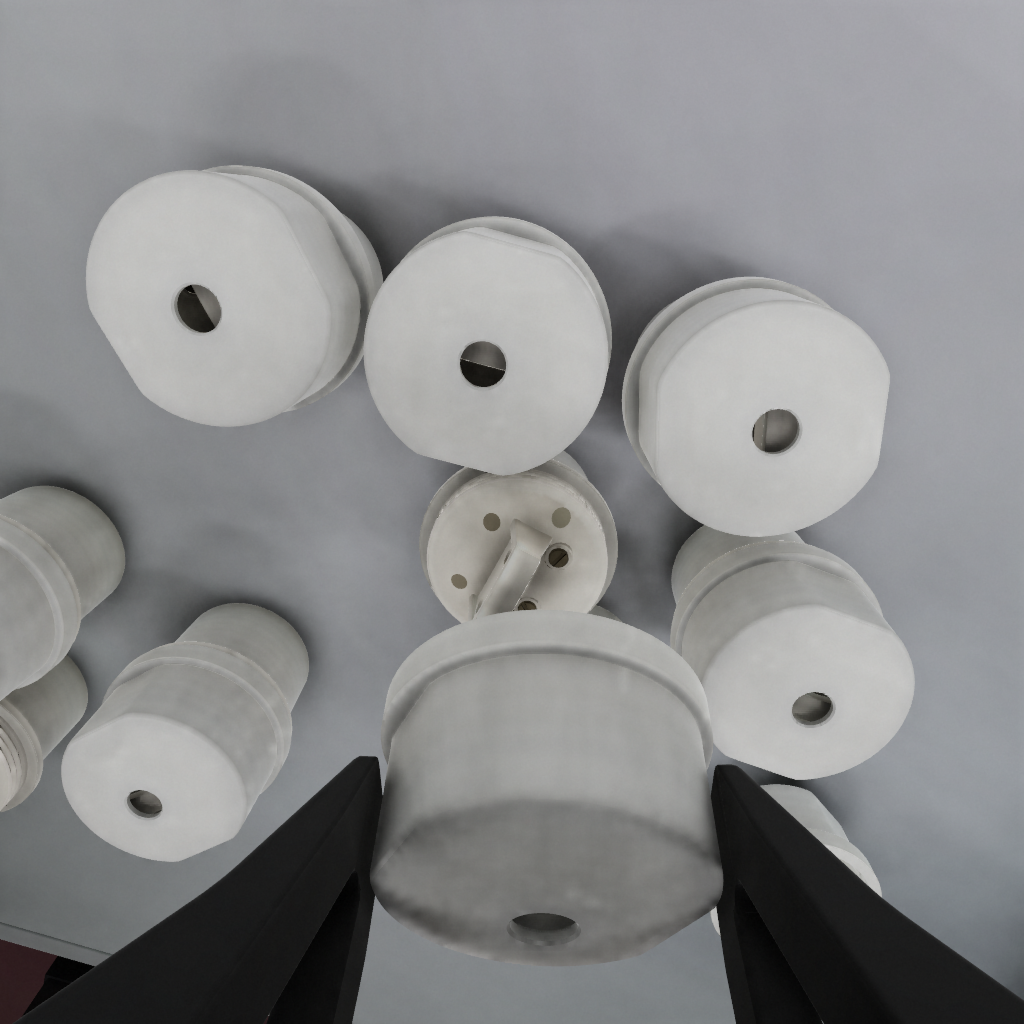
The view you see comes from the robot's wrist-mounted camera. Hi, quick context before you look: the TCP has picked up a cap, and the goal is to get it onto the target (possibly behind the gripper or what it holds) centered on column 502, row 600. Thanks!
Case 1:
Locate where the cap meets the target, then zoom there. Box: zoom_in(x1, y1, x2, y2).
zoom_in(190, 460, 750, 1020)
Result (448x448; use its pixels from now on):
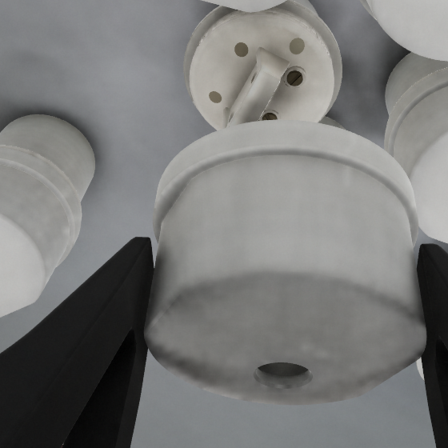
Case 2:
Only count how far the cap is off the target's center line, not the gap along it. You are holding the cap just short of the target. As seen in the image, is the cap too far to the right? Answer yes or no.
Yes
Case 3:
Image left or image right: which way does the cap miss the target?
Image right
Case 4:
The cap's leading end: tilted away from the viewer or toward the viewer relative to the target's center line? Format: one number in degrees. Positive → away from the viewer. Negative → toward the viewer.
-16
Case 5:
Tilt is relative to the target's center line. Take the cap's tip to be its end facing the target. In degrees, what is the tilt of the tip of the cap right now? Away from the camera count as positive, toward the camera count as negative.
-16°
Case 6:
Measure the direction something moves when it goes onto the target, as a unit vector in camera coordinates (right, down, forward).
[0.05, -0.36, 0.93]
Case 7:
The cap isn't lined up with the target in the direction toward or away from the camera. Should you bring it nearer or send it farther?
Farther
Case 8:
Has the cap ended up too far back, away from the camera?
No
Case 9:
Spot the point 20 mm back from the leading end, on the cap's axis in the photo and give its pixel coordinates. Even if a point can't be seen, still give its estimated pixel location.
(283,306)
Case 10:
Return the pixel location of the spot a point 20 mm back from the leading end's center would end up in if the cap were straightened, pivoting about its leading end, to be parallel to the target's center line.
(283,284)
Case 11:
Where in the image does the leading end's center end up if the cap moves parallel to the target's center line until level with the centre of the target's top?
(285,113)
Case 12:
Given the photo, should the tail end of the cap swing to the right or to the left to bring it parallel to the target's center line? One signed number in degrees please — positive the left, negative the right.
1
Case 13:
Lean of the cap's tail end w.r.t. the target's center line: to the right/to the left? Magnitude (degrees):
1° right
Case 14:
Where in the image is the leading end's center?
(284,208)
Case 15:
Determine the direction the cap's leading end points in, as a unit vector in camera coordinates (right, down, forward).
[0.04, -0.61, 0.79]
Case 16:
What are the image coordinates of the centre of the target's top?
(249,112)
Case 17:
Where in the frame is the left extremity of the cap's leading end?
(157,200)
